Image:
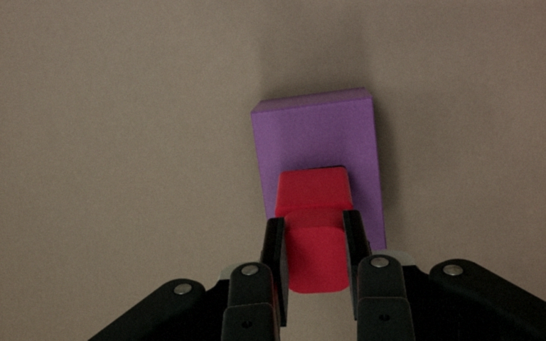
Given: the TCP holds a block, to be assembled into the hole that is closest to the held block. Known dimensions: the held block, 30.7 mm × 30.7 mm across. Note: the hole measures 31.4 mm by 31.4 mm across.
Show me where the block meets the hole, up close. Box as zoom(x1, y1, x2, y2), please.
zoom(210, 110, 410, 310)
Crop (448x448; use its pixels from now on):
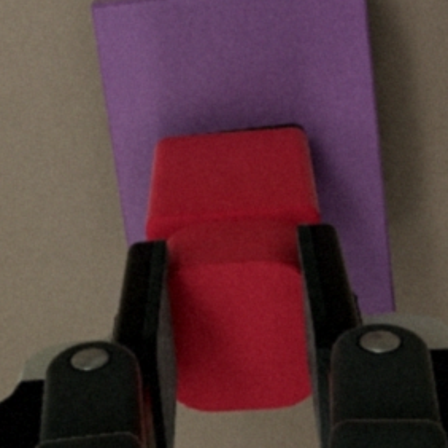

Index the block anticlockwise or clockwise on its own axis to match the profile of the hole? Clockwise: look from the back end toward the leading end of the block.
anticlockwise

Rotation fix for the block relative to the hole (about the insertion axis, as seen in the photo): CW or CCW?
CCW

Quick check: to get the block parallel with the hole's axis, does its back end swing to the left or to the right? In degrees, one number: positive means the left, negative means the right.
1.0

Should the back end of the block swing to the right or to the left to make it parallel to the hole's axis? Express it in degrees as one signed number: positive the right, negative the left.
-1.0

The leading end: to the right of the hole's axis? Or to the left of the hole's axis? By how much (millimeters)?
left, 1 mm

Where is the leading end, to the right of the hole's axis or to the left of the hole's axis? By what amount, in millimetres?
left, 1 mm

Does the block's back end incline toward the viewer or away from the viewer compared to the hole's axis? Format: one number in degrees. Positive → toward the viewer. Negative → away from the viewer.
-5.6

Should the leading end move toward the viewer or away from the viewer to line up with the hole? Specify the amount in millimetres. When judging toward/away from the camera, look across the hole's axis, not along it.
away, 2 mm

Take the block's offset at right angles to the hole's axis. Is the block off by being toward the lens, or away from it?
Toward the lens, 2 mm.
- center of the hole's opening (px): [238, 203]
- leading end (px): [235, 201]
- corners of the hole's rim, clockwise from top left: [153, 139], [305, 121], [321, 265], [173, 280]
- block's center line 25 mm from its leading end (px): [237, 256]
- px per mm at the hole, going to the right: 4.8
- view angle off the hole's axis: 18.1°
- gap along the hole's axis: 4 mm
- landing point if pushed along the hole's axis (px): [235, 195]
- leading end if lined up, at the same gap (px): [238, 209]
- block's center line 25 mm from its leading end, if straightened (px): [234, 244]
